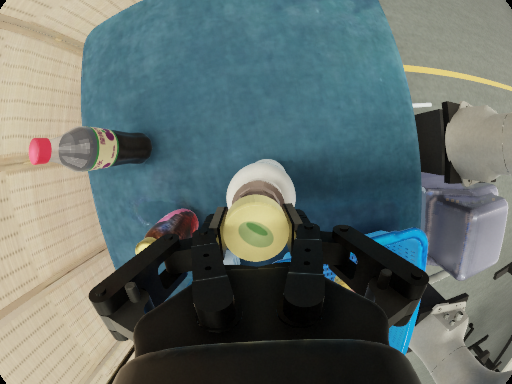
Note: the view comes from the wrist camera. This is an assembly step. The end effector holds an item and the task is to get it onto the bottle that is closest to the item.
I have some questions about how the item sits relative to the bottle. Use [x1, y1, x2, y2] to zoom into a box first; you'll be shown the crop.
[200, 160, 300, 260]
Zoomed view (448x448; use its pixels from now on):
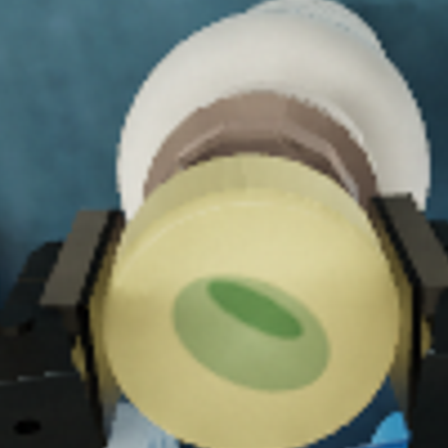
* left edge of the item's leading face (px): (118,248)
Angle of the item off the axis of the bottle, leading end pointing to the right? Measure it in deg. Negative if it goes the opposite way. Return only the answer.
-8
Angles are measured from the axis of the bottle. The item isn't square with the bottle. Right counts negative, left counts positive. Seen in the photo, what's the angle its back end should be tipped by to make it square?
8°
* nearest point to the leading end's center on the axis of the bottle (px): (248,253)
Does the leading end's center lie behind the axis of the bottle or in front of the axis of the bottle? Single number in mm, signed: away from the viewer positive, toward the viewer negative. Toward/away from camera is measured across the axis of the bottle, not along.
4.0
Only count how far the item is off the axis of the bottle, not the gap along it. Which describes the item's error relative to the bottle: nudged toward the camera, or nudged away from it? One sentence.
It's nudged away from the camera.
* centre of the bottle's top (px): (253,236)
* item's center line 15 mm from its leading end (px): (251,325)
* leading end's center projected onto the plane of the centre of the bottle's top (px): (254,261)
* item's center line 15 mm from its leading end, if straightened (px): (239,314)
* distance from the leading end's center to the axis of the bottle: 4.2 mm
